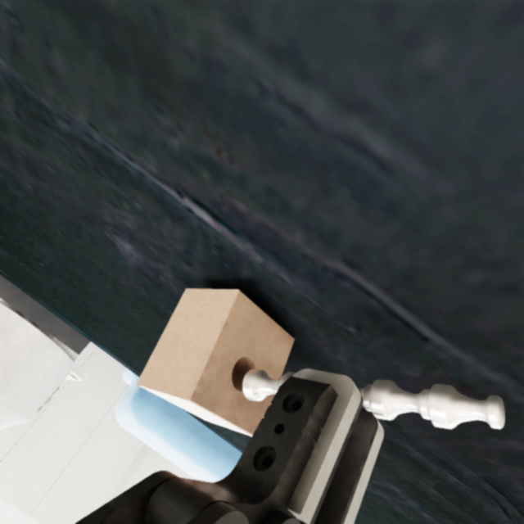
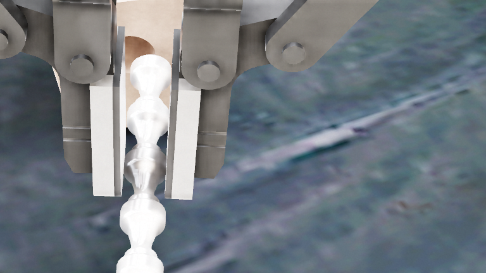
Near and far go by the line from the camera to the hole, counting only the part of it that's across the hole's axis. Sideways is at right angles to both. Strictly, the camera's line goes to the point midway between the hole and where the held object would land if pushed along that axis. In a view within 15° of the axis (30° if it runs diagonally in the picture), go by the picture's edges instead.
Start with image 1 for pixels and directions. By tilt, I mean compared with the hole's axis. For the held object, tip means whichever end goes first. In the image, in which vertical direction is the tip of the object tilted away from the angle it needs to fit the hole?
Down

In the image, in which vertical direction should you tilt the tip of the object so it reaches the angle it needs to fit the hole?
Up

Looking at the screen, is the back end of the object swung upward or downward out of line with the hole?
upward

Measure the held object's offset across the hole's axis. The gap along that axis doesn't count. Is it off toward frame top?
No

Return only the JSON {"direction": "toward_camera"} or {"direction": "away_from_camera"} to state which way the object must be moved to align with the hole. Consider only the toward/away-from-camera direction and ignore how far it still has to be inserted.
{"direction": "away_from_camera"}

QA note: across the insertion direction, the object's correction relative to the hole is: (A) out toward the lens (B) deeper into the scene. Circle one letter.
B
